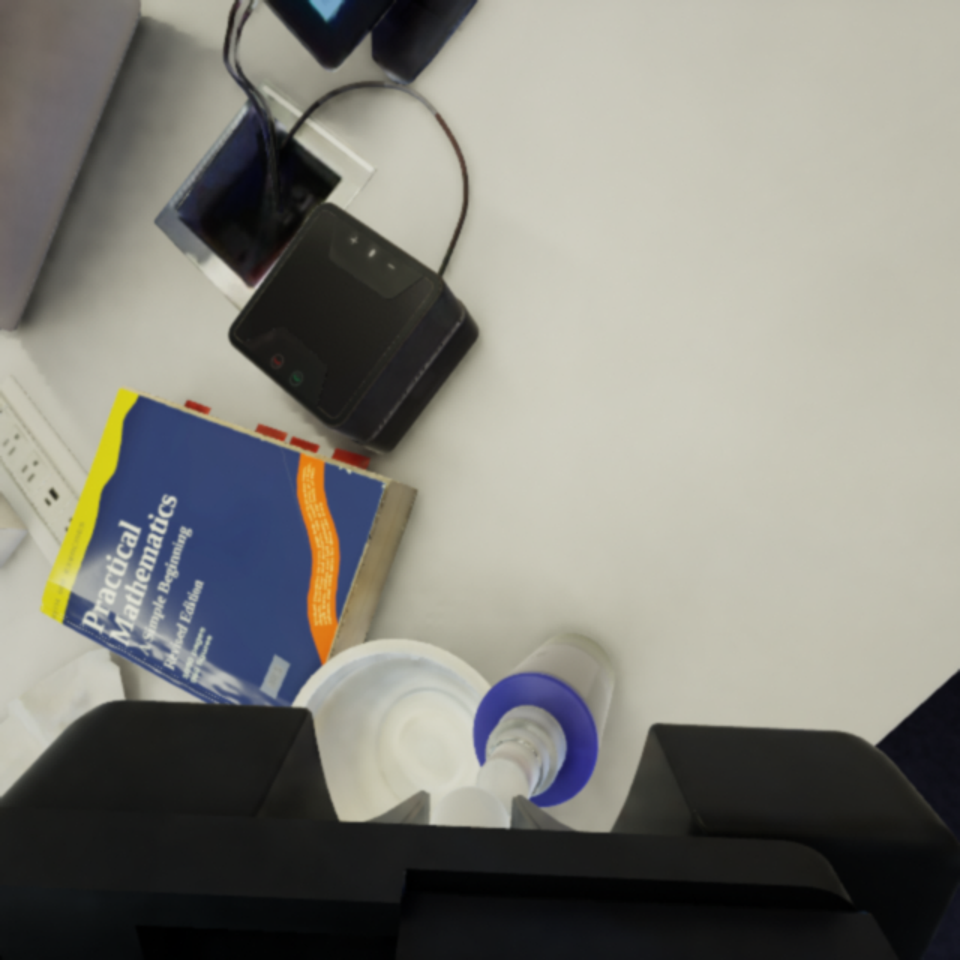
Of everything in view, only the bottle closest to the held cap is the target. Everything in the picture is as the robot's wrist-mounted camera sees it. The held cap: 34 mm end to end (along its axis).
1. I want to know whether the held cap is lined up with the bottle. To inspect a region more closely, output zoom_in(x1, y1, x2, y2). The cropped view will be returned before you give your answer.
zoom_in(370, 720, 580, 930)
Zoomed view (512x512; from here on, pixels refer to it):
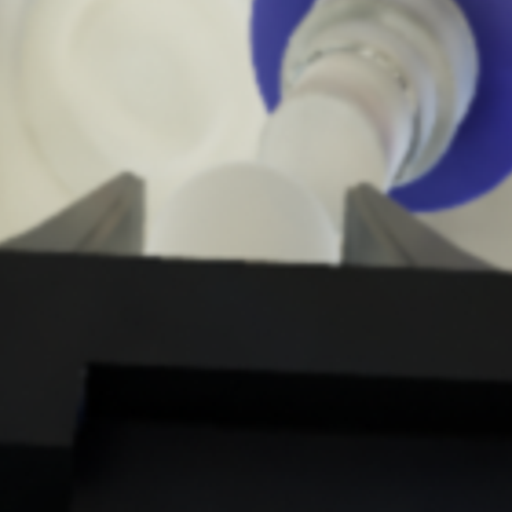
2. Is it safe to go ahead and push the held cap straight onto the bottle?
Not yet. Swing the held cap's back end 16° to the left and 7° toward the bottom of the picture, pivoting on its leading end. Shift the held cap 4 mm to the right and 3 mm toward the top of the picture. Then slide it straight on.
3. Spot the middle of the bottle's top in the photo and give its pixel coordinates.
[320, 166]
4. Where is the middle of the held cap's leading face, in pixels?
[242, 269]
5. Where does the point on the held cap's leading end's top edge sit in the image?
[243, 160]
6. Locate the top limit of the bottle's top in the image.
[320, 93]
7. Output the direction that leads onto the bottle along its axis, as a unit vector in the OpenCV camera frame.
[0.28, 0.14, 0.95]
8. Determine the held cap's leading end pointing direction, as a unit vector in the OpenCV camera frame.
[0.00, 0.26, 0.97]
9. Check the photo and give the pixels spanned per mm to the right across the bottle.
7.6
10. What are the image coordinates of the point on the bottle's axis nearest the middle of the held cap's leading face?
[272, 243]
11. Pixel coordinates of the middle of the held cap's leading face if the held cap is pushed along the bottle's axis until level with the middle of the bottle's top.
[294, 189]
